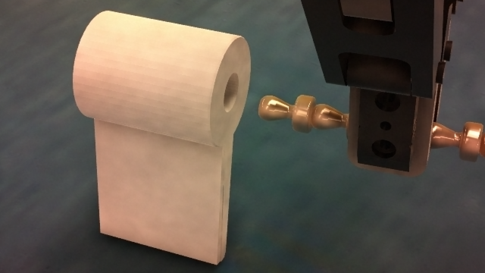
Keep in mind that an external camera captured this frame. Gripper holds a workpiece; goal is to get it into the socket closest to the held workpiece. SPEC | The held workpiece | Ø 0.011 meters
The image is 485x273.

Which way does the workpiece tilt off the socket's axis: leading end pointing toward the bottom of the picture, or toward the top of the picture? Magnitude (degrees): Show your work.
Leading end at (260, 106)
50 mm back along its center line: (429, 135)
If it were straight, that would be at (427, 142)
The difference has a component of 7.9 px toward the top of the picture
At about 3.55 px/mm, that's 7.9 / 3.55 = 2.2 mm
Its rear end leans asin(2.2 / 50) = 3° that way, so its leading end points toward the bottom of the picture
Answer: 3° down
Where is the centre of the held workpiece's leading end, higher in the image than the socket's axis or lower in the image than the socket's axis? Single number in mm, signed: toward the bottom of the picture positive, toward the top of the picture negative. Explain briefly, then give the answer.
Leading end at (260, 106), socket at (231, 92)
Gap along the axis ≈ 9.8 mm
Pushed straight in, it lands at (229, 100)
Its miss has a component of 8.2 px toward the bottom of the picture
Scale that way ≈ 3.32 px/mm
Offset = 8.2 / 3.32 = 2.5 mm
Answer: 2.5
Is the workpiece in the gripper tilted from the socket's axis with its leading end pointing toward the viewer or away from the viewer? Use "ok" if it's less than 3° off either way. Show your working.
If it were straight, the workpiece would be seen about 74° from end-on
It's seen about 76° from end-on
Its rear end leans 76 - 74 = 2° away from the viewer, so its leading end points toward the viewer
Answer: ok
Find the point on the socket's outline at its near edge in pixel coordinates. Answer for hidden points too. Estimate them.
(225, 90)
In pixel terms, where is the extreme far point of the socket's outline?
(237, 93)
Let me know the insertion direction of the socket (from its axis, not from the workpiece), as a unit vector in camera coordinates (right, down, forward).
[-0.93, -0.21, 0.29]
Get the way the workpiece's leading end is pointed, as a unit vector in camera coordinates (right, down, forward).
[-0.95, -0.17, 0.26]
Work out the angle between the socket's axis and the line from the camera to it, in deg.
72
